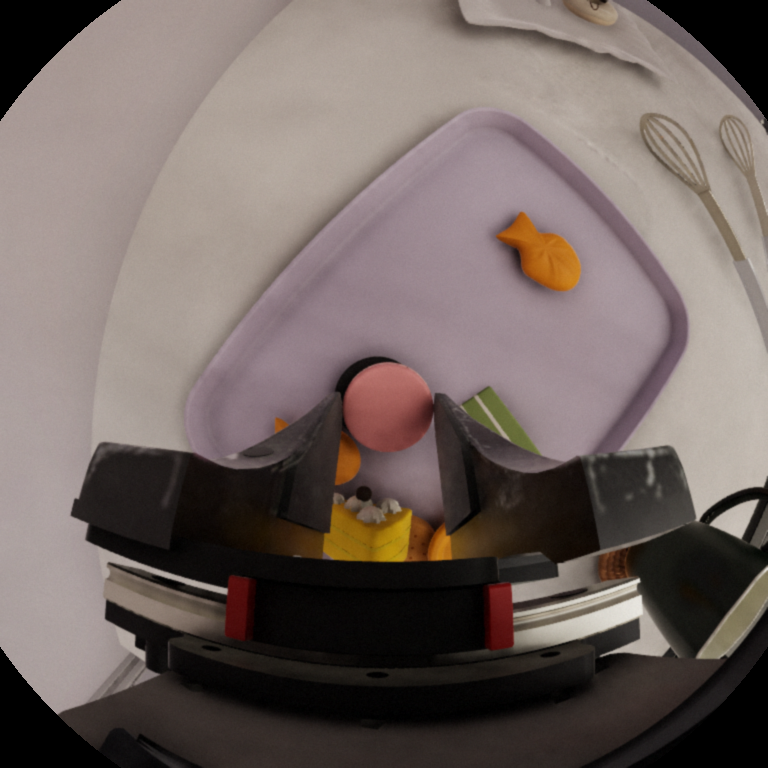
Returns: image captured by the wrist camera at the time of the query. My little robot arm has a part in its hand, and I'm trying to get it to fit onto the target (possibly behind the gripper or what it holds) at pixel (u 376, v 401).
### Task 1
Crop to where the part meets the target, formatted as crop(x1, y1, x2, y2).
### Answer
crop(280, 290, 510, 520)
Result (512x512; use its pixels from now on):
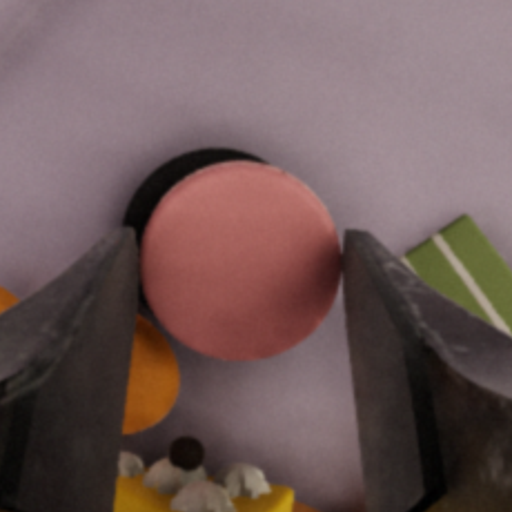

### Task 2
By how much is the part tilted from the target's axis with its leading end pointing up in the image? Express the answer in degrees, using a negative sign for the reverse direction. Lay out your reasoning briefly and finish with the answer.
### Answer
Leading end at (241, 255)
10 mm back along its center line: (240, 267)
If it were straight, that would be at (239, 262)
The difference has a component of 5.0 px down in the image
At about 4.56 px/mm, that's 5.0 / 4.56 = 1.1 mm
Its back end leans asin(1.1 / 10) = 6° that way, so its leading end points up in the image
Answer: 6

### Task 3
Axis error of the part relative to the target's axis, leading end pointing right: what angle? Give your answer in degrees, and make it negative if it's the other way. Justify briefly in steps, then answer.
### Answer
Leading end at (241, 255)
10 mm back along its center line: (240, 267)
If it were straight, that would be at (239, 262)
The difference has a component of 0.4 px right
At about 4.63 px/mm, that's 0.4 / 4.63 = 0.1 mm
Its back end leans asin(0.1 / 10) = 1° that way, so its leading end points left
Answer: -1

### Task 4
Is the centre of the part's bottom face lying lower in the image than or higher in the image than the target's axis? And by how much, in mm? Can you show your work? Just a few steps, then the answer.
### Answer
Leading end at (241, 255), target at (215, 247)
Gap along the axis ≈ 5.2 mm
Pushed straight on, it lands at (241, 252)
Its miss has a component of 4.9 px down in the image
Scale that way ≈ 4.17 px/mm
Offset = 4.9 / 4.17 = 1.2 mm
Answer: lower, 1.2 mm

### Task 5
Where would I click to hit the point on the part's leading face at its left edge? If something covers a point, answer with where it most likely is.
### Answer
(145, 255)

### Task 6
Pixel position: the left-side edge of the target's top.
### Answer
(118, 246)

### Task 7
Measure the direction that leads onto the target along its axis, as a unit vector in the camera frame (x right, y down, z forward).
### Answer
[0.04, -0.09, 1.00]

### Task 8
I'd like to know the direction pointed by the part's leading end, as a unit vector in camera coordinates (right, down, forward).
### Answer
[0.03, -0.20, 0.98]
